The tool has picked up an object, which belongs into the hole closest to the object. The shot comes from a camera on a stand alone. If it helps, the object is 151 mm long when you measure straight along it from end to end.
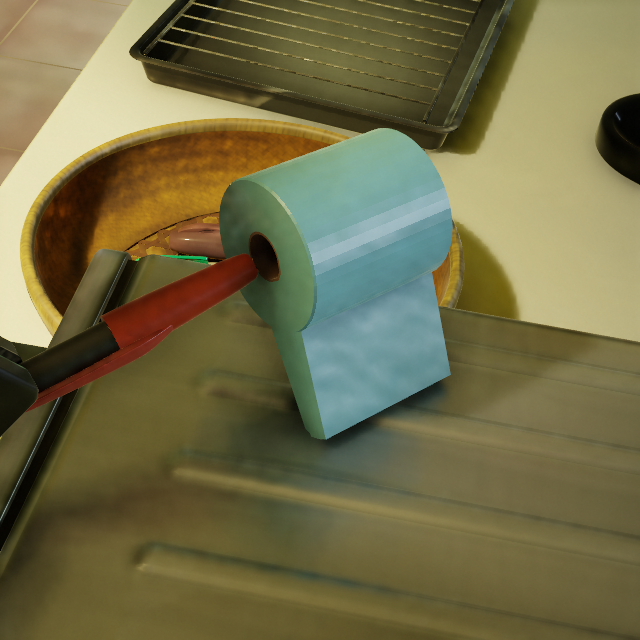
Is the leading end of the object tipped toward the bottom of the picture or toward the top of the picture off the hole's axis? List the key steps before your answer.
Leading end at (251, 264)
50 mm back along its center line: (60, 363)
If it were straight, that would be at (62, 342)
The difference has a component of 20.1 px toward the bottom of the picture
At about 4.54 px/mm, that's 20.1 / 4.54 = 4.4 mm
Its back end leans asin(4.4 / 50) = 5° that way, so its leading end points toward the top of the picture
So: Up
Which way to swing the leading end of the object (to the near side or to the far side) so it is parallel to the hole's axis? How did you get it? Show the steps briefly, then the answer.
If it were straight, the object would be seen about 62° from end-on
It's seen about 77° from end-on
Its back end leans 77 - 62 = 15° to the far side, so its leading end points to the near side
So: Far side
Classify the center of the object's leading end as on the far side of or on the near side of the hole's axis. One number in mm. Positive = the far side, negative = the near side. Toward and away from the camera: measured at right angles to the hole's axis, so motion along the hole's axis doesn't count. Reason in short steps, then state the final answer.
Leading end at (251, 264), hole at (264, 257)
Gap along the axis ≈ 2.3 mm
Pushed straight in, it lands at (259, 261)
Its miss has a component of 6.0 px to the far side
Scale that way ≈ 2.02 px/mm
Offset = 6.0 / 2.02 = 3.0 mm
So: +3.0
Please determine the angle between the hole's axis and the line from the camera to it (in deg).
61
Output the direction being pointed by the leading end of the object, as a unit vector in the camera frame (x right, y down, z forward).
[0.85, -0.46, 0.26]
